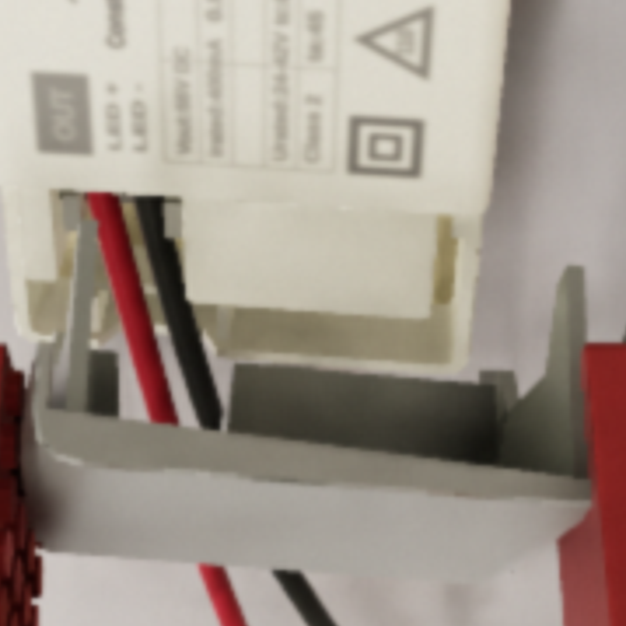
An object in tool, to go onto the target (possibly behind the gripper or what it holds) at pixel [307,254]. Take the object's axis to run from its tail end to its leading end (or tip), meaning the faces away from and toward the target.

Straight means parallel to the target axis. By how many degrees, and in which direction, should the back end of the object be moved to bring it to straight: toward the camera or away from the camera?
27°, toward the camera
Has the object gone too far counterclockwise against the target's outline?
No
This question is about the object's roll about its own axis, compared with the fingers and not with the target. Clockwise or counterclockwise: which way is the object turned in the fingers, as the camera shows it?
clockwise
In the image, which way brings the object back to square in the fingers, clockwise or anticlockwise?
anticlockwise
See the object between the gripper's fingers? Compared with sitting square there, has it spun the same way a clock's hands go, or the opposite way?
It has spun the same way as a clock's hands, by 12°.
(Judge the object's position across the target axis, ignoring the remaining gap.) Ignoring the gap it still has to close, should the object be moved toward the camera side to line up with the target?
No
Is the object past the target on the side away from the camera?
No
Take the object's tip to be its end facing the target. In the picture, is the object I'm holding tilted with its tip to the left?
Yes
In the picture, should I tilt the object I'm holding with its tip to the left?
No
